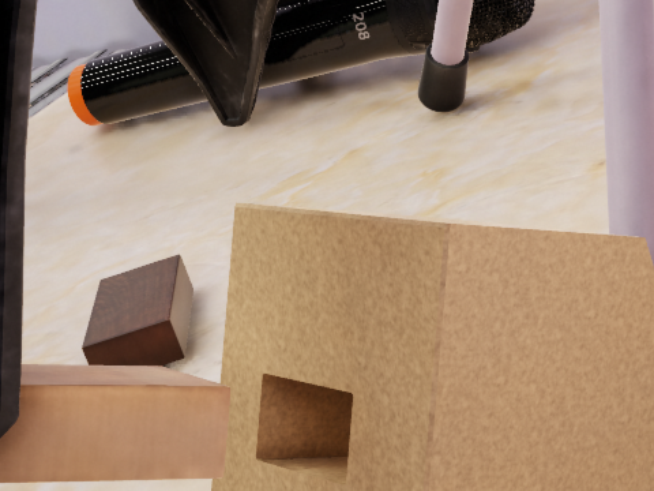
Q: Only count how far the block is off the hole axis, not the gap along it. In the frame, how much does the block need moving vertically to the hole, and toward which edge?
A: 1.5 mm, toward the bottom edge
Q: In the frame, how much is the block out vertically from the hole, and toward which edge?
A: 1.5 mm, toward the top edge
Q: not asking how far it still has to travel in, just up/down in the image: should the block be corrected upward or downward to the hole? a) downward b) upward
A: a
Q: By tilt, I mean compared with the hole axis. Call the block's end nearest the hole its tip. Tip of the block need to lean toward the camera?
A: No
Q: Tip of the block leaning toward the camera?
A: Yes
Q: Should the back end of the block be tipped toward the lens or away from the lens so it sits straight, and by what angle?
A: Toward the lens, 6.7°
